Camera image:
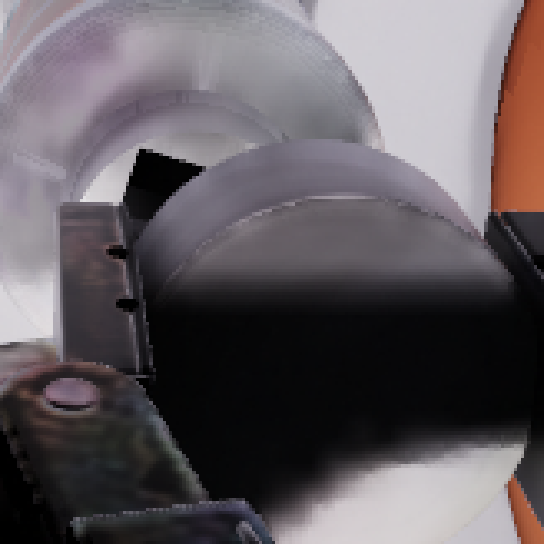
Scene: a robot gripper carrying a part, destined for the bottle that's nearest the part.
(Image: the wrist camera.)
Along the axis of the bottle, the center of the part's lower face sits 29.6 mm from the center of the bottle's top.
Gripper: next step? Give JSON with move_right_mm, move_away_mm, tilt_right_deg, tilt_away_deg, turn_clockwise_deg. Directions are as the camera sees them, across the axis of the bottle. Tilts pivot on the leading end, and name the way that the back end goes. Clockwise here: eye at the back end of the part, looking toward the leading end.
{"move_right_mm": -9.7, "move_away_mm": 1.3, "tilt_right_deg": -2, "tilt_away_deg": -4, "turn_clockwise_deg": 0}
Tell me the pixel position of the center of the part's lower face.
(305, 321)
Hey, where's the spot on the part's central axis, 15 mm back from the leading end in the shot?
(335, 392)
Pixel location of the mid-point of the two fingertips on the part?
(298, 293)
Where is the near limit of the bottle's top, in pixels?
(160, 135)
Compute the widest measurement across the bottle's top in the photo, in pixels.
256 px
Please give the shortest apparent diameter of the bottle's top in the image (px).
241 px
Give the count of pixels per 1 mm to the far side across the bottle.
7.9
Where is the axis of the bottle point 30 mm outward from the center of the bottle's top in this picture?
(217, 358)
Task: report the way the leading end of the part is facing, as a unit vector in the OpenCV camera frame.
[-0.04, -0.22, 0.98]
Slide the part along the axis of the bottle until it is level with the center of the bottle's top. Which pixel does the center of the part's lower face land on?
(270, 224)
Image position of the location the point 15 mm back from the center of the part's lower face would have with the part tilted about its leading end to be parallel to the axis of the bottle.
(328, 384)
